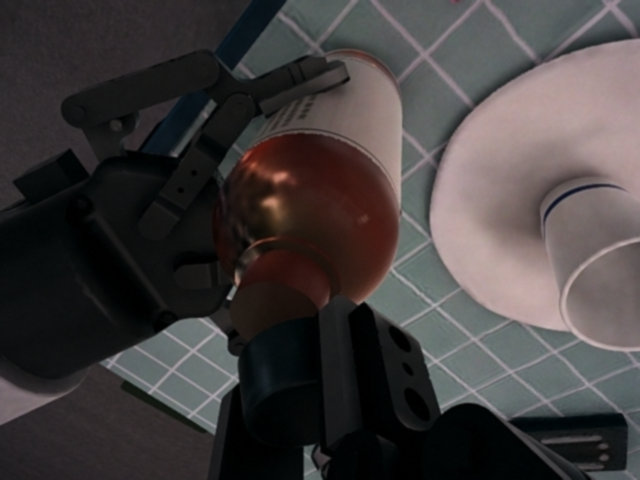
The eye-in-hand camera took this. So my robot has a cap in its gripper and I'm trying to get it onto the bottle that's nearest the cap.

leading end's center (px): (298, 356)
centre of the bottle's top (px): (275, 319)
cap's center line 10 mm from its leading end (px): (306, 391)
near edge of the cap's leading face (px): (313, 316)
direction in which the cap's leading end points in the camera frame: [-0.21, -0.64, 0.74]
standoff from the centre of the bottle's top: 8 mm
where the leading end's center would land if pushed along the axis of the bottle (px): (304, 335)

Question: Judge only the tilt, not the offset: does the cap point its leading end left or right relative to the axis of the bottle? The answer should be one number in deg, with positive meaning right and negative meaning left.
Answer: -22

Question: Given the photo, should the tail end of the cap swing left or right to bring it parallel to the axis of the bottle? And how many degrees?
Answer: 22° left

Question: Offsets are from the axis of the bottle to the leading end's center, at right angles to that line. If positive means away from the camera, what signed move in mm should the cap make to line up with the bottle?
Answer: -2 mm

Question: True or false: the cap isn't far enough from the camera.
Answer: False

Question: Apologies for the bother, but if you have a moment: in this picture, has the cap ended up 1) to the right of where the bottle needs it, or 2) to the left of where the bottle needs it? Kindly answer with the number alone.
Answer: 1

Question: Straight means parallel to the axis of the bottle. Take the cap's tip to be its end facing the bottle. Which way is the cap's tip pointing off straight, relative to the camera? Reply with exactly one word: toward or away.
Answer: toward

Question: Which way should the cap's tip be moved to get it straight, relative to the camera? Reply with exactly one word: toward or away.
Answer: away
